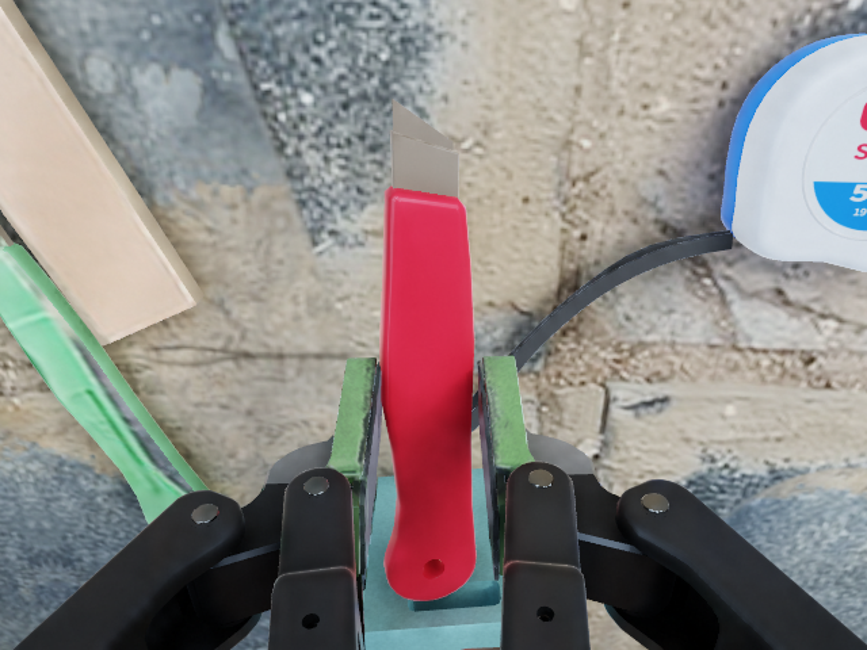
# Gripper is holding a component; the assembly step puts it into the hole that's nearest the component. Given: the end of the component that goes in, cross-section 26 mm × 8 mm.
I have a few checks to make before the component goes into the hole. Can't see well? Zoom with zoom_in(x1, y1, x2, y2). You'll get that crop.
zoom_in(280, 310, 620, 650)
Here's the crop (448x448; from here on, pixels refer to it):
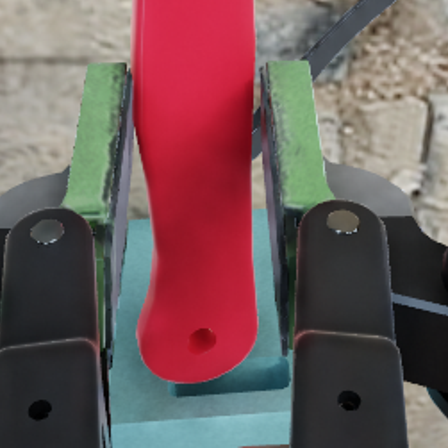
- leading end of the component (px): (198, 371)
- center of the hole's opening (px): (228, 376)
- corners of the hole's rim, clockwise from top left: (168, 364), (288, 355), (291, 388), (167, 398)
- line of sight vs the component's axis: 39 degrees
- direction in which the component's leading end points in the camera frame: [0.02, 0.87, 0.49]
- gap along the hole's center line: 3 mm
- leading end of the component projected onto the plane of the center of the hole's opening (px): (199, 380)
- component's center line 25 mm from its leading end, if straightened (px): (184, 285)
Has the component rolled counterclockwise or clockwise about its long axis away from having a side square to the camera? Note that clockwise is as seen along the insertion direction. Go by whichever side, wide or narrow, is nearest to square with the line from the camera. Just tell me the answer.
counterclockwise
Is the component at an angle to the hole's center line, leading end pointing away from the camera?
yes
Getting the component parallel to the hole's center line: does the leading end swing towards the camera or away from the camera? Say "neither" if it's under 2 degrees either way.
towards
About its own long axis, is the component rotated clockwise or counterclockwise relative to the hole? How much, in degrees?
13 degrees counterclockwise
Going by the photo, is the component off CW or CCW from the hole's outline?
It's off 13° CCW.
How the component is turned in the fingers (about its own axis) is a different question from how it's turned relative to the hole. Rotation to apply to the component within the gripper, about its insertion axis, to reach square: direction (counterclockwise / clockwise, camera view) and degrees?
clockwise, 13°
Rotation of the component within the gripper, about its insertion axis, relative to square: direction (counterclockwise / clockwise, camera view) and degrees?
counterclockwise, 13°
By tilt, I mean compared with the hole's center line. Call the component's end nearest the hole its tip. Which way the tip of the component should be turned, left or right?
It should be turned to the right.
